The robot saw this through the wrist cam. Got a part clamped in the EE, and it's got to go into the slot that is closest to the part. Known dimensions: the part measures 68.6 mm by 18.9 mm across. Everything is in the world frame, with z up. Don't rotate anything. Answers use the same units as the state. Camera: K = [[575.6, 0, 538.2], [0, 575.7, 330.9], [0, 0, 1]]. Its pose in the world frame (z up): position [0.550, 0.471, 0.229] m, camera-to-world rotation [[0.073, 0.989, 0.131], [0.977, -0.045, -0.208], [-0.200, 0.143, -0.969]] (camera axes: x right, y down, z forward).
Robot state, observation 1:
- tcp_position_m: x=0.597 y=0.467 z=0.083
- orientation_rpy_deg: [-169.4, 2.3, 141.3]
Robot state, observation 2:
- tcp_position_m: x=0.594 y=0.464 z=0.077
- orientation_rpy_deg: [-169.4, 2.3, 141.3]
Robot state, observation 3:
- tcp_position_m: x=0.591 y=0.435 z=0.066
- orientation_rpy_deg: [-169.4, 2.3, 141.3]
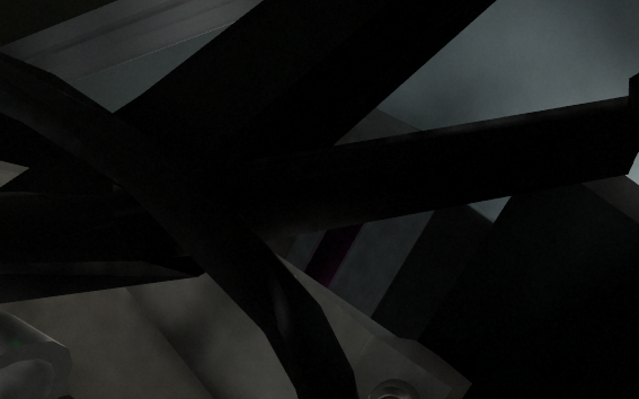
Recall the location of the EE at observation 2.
x=0.594 y=0.464 z=0.077

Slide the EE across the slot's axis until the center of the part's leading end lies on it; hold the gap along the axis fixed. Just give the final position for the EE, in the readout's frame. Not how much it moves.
x=0.608 y=0.422 z=0.052

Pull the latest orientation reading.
[-169.4, 2.3, 141.3]

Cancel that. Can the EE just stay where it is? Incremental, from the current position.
x=0.000 y=0.000 z=0.000
